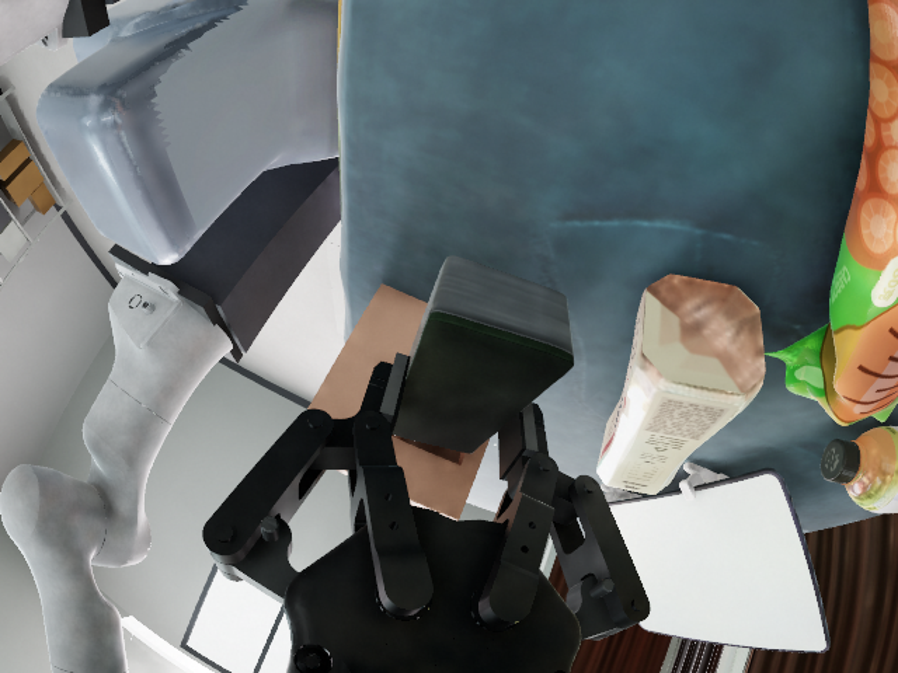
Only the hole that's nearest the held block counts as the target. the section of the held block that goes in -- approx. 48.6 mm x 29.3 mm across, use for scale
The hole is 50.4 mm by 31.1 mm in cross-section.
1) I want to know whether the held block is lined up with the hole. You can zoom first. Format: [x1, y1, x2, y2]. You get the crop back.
[320, 290, 560, 530]
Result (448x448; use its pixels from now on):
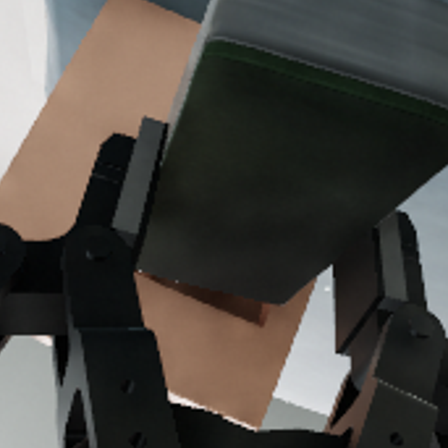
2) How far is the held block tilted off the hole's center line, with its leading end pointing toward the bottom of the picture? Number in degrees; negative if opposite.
5
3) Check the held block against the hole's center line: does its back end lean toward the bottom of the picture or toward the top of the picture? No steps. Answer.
Up
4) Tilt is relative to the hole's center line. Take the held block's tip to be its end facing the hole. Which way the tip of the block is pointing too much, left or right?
It points too much to the left.
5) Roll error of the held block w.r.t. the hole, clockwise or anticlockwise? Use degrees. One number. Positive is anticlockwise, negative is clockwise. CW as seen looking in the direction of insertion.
10
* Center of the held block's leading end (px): (212, 244)
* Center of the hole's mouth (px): (205, 250)
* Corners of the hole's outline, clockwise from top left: (151, 173), (297, 240), (262, 329), (109, 260)
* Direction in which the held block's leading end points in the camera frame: [-0.26, 0.51, 0.82]
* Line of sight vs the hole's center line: 17°
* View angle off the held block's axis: 23°
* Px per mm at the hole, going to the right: 3.2
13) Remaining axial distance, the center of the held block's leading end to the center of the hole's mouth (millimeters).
Can't tell exactly at this size: about 0 to 15 mm. A closer look would help.
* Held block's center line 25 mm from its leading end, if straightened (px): (229, 220)
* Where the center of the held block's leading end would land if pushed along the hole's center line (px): (207, 250)
